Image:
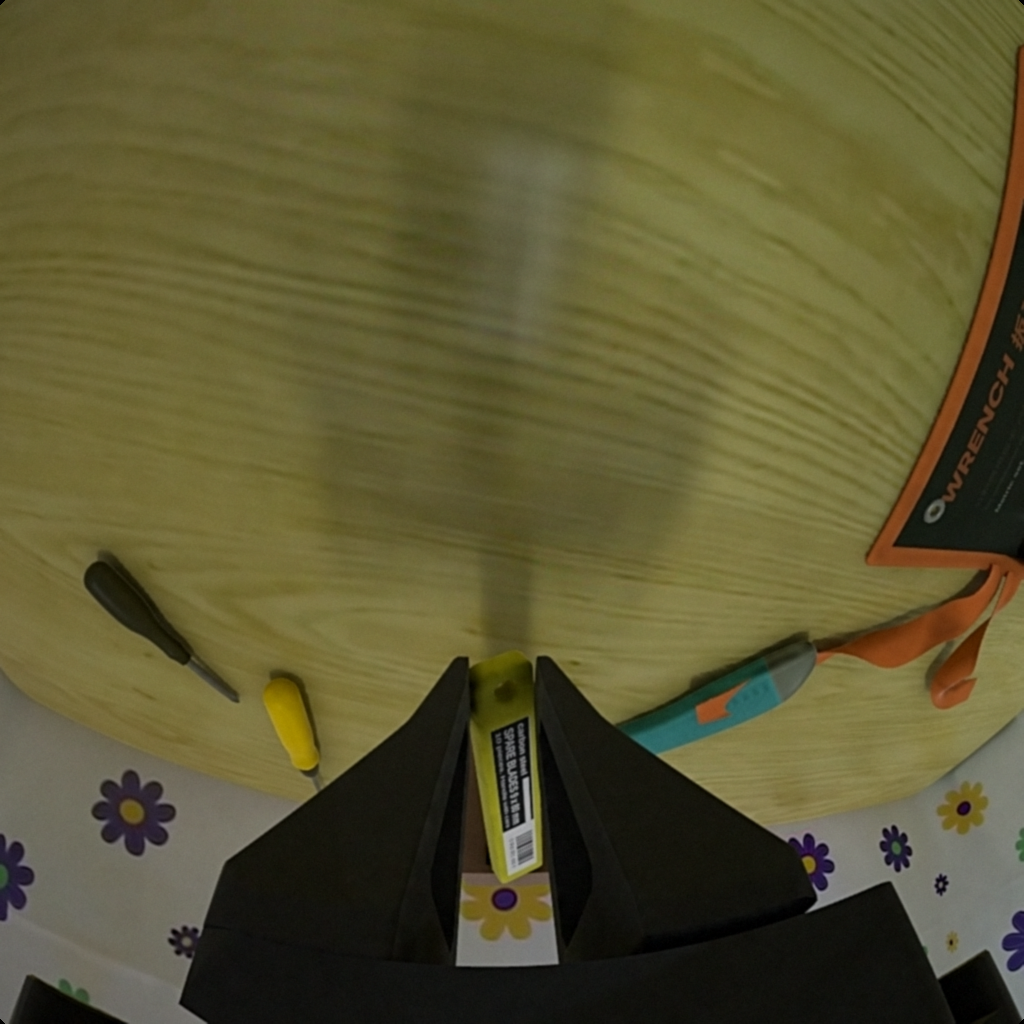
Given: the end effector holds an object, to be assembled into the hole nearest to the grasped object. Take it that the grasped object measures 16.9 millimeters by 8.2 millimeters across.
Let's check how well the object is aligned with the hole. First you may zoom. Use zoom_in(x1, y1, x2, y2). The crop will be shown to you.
zoom_in(420, 750, 600, 930)
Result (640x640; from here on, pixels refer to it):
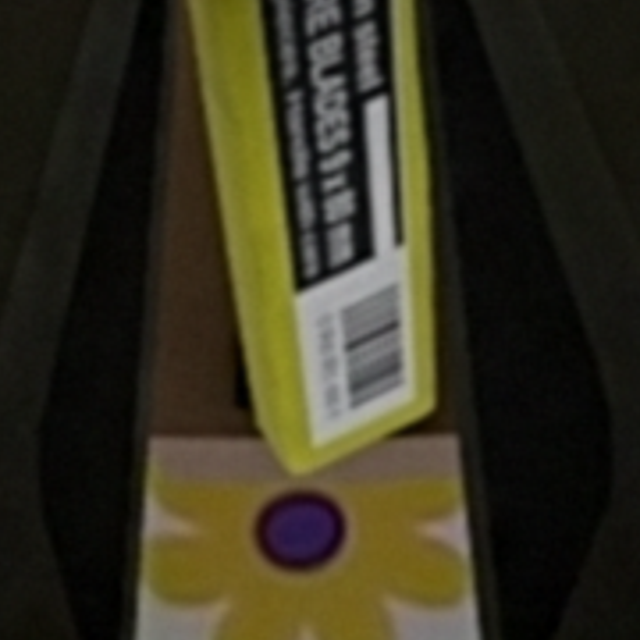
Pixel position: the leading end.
(347, 418)
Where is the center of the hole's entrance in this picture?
(309, 369)
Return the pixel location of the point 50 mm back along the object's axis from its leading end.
(322, 163)
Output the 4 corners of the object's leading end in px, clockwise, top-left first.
(255, 425), (398, 357), (438, 410), (292, 482)
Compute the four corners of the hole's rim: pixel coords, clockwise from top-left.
(225, 330), (394, 328), (396, 407), (223, 408)
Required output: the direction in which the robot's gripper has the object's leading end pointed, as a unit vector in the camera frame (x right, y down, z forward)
[0.05, 0.92, 0.39]
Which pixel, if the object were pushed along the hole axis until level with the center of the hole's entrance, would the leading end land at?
(347, 426)
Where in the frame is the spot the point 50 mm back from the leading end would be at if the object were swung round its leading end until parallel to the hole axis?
(333, 286)
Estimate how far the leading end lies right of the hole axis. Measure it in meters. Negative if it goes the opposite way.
+0.004
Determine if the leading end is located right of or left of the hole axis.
right
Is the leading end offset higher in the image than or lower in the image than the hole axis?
lower
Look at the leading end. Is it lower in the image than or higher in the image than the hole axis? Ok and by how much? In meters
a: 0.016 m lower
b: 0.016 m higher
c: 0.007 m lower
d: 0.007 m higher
c
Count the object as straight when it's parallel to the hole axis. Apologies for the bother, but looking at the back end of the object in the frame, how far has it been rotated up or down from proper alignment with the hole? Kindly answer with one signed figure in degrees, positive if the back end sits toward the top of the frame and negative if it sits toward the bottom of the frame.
+13°
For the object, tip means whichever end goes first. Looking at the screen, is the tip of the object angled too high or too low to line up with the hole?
Too low
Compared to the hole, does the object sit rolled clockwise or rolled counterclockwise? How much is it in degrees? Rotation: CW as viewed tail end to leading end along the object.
counterclockwise, 29°
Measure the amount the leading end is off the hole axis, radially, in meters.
0.008 m
